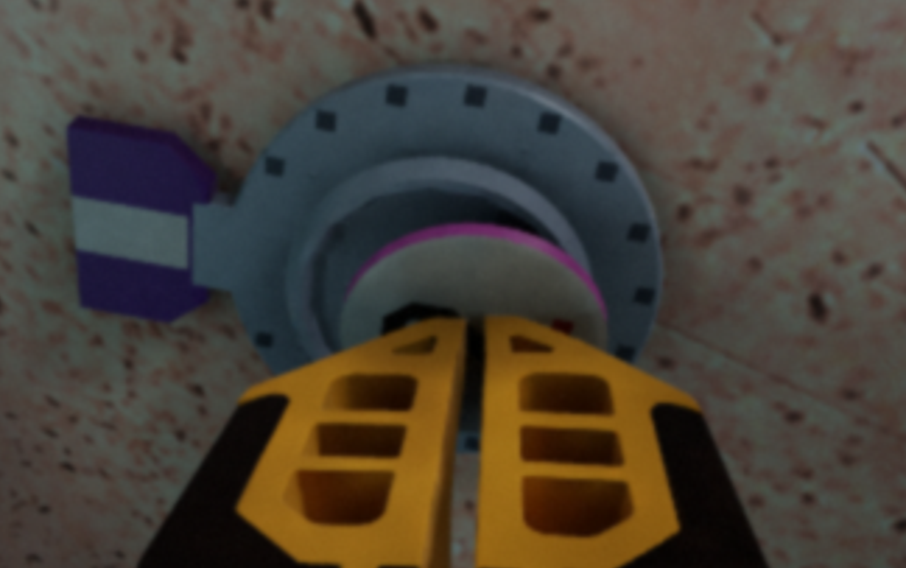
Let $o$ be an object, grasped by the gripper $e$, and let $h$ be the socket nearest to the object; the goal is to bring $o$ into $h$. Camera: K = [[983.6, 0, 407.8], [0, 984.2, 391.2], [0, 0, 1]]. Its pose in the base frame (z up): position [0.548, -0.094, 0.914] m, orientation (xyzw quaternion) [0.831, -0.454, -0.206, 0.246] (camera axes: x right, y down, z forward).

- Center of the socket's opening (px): (435, 314)
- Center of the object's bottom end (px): (473, 329)
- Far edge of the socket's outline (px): (420, 417)
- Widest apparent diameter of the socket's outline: 265 px
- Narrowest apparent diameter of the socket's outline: 222 px
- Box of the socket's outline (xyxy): [305, 193, 569, 417]
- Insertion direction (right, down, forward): [0.12, -0.60, 0.79]
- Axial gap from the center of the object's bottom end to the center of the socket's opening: 7 mm
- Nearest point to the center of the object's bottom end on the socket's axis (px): (430, 338)
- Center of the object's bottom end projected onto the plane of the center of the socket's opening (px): (476, 305)
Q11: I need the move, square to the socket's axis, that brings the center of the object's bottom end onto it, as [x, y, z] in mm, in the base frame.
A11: [-5.1, 4.5, 0.0]
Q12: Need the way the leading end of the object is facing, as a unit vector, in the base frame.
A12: [0.13, 0.09, -0.99]
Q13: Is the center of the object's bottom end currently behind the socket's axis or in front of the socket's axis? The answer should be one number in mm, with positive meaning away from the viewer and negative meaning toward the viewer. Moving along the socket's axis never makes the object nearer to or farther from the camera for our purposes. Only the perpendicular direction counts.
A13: -3
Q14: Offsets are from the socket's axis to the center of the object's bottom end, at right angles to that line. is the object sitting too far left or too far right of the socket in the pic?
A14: too far right
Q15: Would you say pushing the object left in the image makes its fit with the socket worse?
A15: No
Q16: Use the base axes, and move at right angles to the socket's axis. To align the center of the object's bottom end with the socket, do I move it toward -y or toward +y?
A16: +y
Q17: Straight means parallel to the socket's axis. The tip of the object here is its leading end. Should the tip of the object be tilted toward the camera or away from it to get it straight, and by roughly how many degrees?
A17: Away from the camera, 9°
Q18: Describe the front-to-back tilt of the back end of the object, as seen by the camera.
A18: Leaning away from the camera
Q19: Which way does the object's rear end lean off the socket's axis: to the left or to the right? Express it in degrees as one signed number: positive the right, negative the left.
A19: 2
